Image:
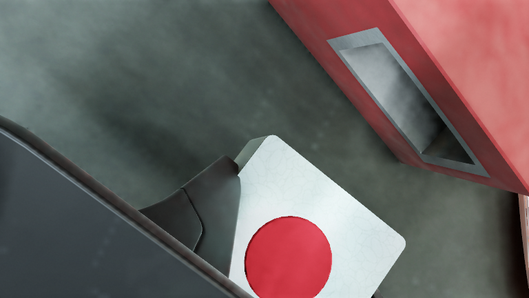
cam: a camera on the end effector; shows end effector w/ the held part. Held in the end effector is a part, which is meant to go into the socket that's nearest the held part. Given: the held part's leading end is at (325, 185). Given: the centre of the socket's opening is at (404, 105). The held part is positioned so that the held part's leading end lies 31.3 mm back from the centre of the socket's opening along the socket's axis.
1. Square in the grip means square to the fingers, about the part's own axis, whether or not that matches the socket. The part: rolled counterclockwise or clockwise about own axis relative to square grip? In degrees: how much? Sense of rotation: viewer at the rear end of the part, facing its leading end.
Counterclockwise, 9°
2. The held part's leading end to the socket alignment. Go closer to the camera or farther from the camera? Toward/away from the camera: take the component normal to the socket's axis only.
Farther
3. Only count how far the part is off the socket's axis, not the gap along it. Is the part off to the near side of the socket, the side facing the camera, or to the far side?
near
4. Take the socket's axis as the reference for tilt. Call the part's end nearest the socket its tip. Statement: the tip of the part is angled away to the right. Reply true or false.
false
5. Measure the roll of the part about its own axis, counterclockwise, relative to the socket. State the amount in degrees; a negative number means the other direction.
+9
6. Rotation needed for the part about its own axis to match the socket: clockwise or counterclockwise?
Clockwise
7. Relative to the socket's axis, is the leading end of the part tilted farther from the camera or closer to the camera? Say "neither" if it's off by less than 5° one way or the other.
neither
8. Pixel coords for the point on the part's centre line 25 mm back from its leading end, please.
(259, 275)
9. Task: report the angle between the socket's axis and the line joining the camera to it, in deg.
68°
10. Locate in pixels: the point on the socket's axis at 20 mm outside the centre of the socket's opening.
(351, 159)
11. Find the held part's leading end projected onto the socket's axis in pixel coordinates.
(321, 191)
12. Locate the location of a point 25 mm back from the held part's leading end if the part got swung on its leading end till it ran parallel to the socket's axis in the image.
(248, 264)
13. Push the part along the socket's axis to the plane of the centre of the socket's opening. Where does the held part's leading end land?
(416, 91)
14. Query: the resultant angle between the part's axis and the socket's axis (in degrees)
8°
